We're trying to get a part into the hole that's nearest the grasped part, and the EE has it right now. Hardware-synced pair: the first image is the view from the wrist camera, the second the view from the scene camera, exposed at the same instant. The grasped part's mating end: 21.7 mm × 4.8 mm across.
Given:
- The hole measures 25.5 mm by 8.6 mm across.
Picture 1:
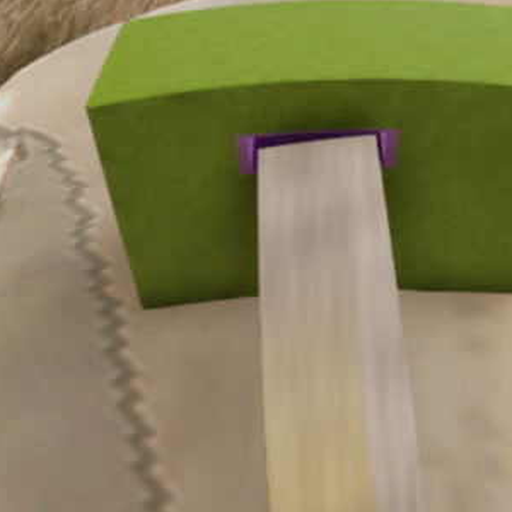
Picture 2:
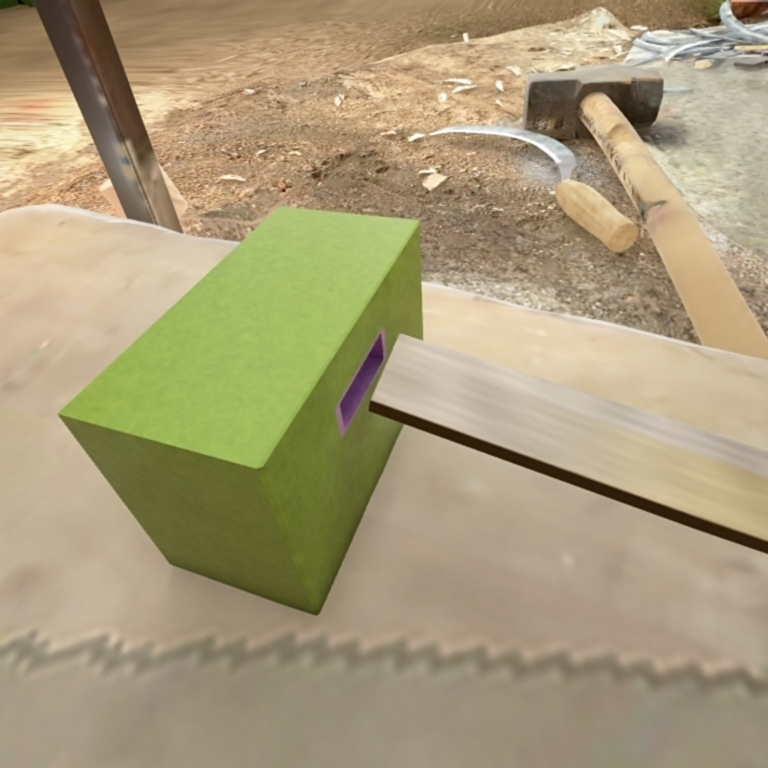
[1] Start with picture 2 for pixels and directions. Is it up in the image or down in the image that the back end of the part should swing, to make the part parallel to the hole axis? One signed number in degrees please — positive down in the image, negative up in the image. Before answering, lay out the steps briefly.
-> Leading end at [384, 370]
50 mm back along its center line: [599, 443]
If it were straight, that would be at [618, 415]
The difference has a component of 31.6 px down in the image
At about 4.77 px/mm, that's 31.6 / 4.77 = 6.6 mm
Its back end leans asin(6.6 / 50) = 8° that way, so its leading end points up in the image
=> -8
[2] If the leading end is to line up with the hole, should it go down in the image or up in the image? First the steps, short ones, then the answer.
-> Leading end at [384, 370], hole at [363, 379]
Gap along the axis ≈ 5.5 mm
Pushed straight in, it lands at [362, 366]
Its miss has a component of 12.5 px up in the image
Scale that way ≈ 4.26 px/mm
Offset = 12.5 / 4.26 = 2.9 mm
=> Down
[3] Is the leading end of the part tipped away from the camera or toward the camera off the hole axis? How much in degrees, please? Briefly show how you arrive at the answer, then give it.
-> If it were straight, the part would be seen about 72° from end-on
It's seen about 84° from end-on
Its back end leans 84 - 72 = 12° away from the camera, so its leading end points toward the camera
=> Toward, 12°
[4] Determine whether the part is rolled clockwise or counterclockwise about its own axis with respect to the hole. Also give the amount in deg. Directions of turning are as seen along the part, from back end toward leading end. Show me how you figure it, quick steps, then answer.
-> Across its leading end, its midline runs from [369, 405] to [398, 339]
Matched to the hole, that would run from [369, 403] to [397, 341]
So it's rolled about 5° counterclockwise
=> Counterclockwise, 5°
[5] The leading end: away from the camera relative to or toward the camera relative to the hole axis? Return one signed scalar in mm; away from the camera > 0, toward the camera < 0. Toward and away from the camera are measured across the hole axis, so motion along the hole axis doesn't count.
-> -2.8
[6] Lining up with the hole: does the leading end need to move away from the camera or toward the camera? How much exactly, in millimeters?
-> Away, 2.8 mm
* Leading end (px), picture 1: [317, 148]
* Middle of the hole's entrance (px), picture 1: [317, 150]
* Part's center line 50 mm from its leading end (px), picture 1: [333, 363]
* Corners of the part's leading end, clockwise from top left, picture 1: [257, 148], [375, 133], [376, 150], [261, 164]
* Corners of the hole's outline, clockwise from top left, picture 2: [381, 332], [383, 358], [344, 430], [339, 404]
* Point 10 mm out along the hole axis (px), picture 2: [403, 387]
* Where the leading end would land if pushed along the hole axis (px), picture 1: [317, 134]
